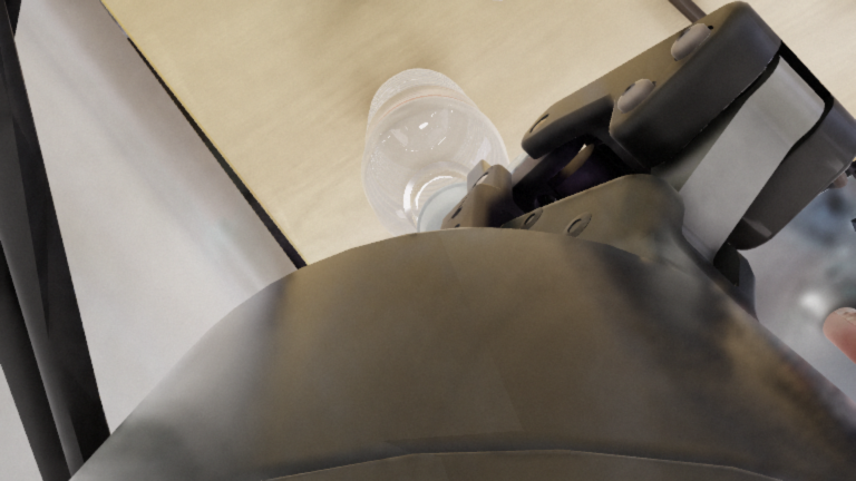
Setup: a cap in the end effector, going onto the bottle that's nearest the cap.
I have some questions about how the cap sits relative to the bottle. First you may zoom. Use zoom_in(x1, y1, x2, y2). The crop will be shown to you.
zoom_in(340, 90, 540, 290)
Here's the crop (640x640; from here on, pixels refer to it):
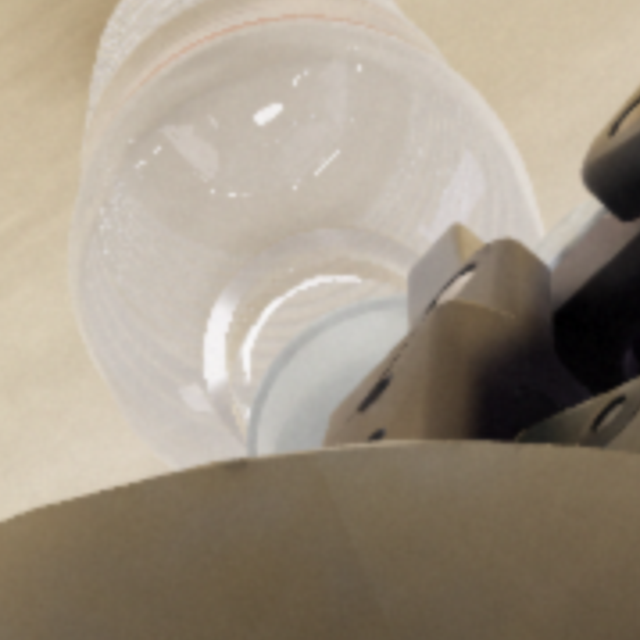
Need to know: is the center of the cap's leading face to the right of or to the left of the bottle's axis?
right
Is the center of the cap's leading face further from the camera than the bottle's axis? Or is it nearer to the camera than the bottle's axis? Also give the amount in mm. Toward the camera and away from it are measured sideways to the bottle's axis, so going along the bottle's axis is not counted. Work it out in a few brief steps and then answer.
Leading end at (394, 434), bottle at (338, 365)
Gap along the axis ≈ 34.9 mm
Pushed straight on, it lands at (356, 328)
Its miss has a component of 29.2 px nearer to the camera
Scale that way ≈ 8.33 px/mm
Offset = 29.2 / 8.33 = 3.5 mm
Final answer: nearer, 3.5 mm
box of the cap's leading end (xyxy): [246, 292, 540, 566]
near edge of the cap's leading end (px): (350, 301)
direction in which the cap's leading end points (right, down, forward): [-0.09, -0.42, 0.90]
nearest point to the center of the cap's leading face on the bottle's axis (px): (372, 476)
